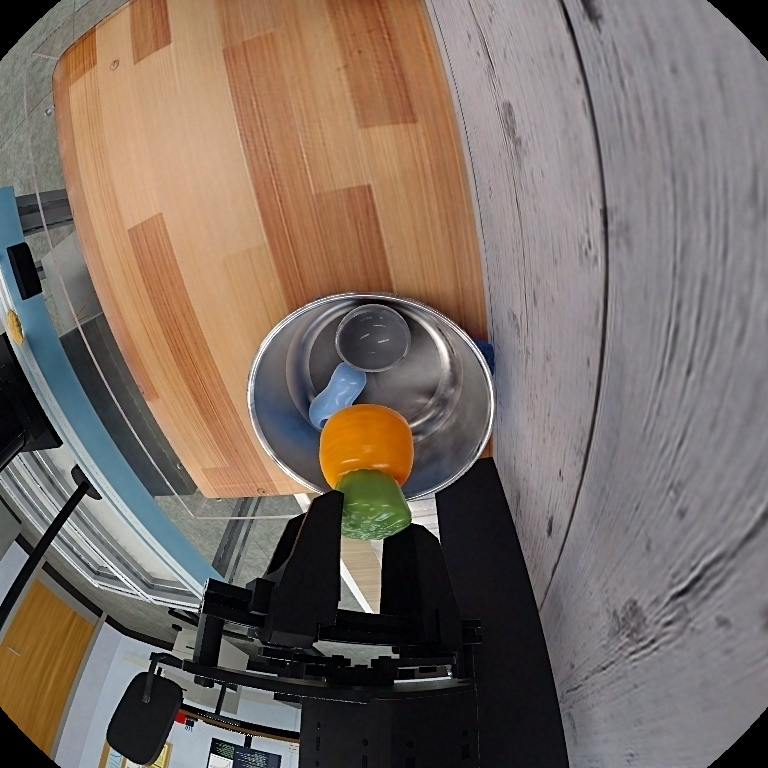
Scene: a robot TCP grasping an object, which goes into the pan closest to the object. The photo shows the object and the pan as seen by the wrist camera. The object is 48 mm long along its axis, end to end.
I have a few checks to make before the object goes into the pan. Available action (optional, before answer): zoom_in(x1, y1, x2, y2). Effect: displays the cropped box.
zoom_in(210, 200, 610, 600)
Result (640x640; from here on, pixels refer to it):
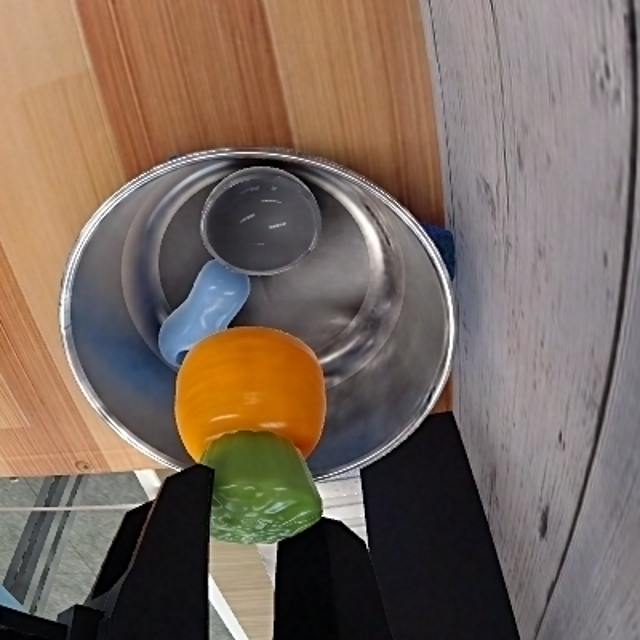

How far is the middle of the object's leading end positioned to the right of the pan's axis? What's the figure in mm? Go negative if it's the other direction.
-0.3

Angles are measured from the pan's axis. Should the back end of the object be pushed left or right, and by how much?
Left, 4.2°

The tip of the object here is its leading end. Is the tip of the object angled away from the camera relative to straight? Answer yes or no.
no

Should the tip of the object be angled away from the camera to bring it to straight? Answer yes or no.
yes
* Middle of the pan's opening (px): (253,351)
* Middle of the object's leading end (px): (250,366)
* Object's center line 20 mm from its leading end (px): (250,428)
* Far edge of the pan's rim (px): (240,480)
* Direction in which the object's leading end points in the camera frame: [-0.03, -0.68, 0.73]
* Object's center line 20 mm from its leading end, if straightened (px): (245,416)
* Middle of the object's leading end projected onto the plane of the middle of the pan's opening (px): (251,354)
